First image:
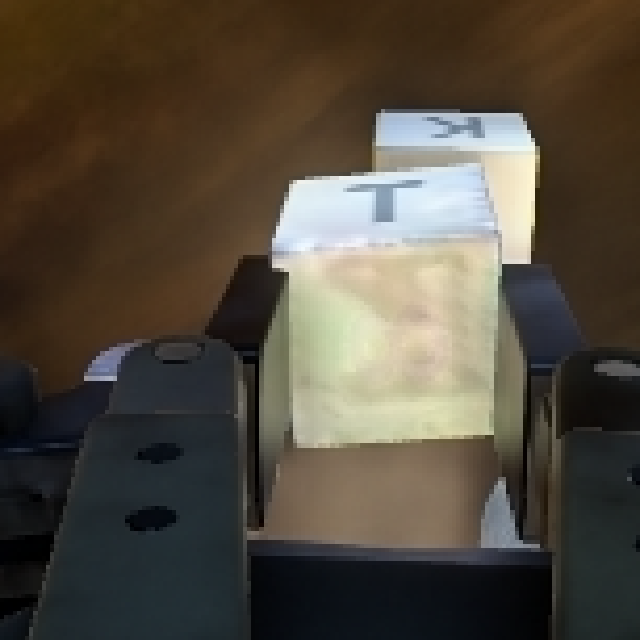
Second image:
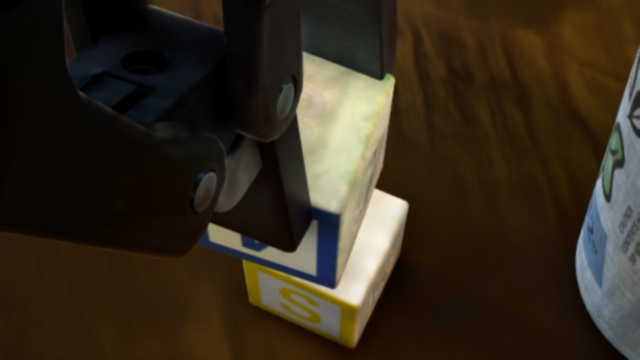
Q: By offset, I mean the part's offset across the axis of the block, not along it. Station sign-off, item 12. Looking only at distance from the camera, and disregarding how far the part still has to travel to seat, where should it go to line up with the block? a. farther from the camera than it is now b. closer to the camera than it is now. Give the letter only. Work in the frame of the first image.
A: a
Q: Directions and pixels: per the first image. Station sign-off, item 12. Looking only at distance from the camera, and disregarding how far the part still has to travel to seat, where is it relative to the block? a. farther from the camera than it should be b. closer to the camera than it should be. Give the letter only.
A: b
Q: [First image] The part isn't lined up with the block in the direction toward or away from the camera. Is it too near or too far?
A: Too near
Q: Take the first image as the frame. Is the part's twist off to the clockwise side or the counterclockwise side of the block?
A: counterclockwise
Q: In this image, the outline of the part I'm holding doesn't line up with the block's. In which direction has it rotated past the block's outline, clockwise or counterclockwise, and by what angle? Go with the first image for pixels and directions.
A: Counterclockwise, 6°.
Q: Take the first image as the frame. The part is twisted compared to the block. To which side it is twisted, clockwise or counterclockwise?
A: Counterclockwise
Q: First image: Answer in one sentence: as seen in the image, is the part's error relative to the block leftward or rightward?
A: Its error is leftward.
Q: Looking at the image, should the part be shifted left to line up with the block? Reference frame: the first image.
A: No
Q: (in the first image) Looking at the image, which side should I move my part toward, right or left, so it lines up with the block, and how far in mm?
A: Right, 10 mm
